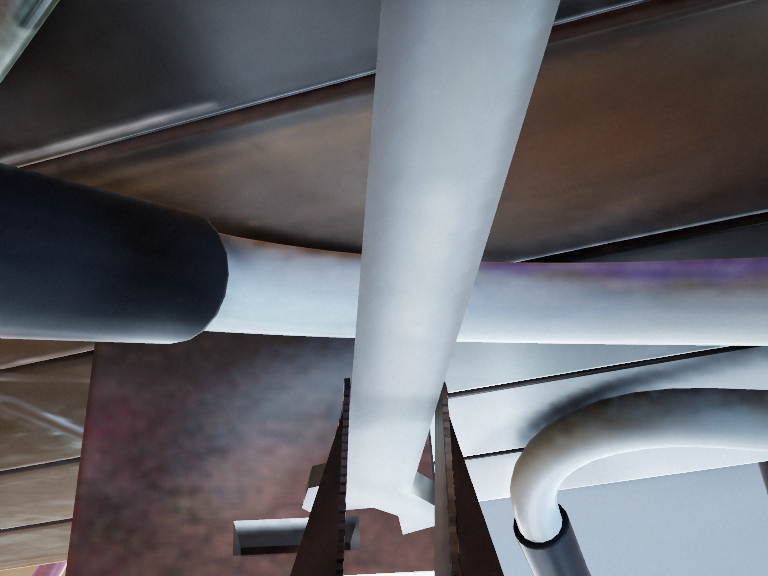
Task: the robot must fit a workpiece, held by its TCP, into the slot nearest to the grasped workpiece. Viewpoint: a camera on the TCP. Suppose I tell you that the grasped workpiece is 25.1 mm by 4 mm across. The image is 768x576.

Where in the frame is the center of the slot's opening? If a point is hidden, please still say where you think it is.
x=296, y=535
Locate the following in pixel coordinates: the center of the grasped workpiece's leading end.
x=369, y=519
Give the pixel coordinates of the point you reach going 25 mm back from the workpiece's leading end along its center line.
x=379, y=474
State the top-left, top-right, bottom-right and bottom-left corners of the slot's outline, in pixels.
x=233, y=520, x=358, y=515, x=360, y=549, x=232, y=555
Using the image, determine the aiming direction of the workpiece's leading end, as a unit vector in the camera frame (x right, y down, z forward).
[-0.08, 0.54, 0.83]
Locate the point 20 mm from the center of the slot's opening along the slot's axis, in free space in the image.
x=297, y=513
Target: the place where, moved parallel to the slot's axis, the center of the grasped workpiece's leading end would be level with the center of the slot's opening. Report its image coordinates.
x=356, y=554
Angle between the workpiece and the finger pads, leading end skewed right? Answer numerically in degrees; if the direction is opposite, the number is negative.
-0.3
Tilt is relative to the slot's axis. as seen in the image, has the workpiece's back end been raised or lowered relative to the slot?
it's been raised.
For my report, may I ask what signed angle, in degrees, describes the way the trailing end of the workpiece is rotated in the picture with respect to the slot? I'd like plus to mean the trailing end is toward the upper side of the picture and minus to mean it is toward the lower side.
+3.2°
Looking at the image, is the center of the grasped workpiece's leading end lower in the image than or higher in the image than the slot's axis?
lower
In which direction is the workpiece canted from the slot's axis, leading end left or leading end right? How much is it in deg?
1.3° right
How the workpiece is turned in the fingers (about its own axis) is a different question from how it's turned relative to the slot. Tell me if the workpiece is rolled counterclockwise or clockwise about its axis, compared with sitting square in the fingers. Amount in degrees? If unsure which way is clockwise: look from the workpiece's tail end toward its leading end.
5.9° clockwise
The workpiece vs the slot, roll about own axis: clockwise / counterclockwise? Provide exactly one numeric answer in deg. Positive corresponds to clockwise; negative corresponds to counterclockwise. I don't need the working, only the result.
10.9
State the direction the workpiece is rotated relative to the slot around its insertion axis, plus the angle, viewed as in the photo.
clockwise, 10.9°
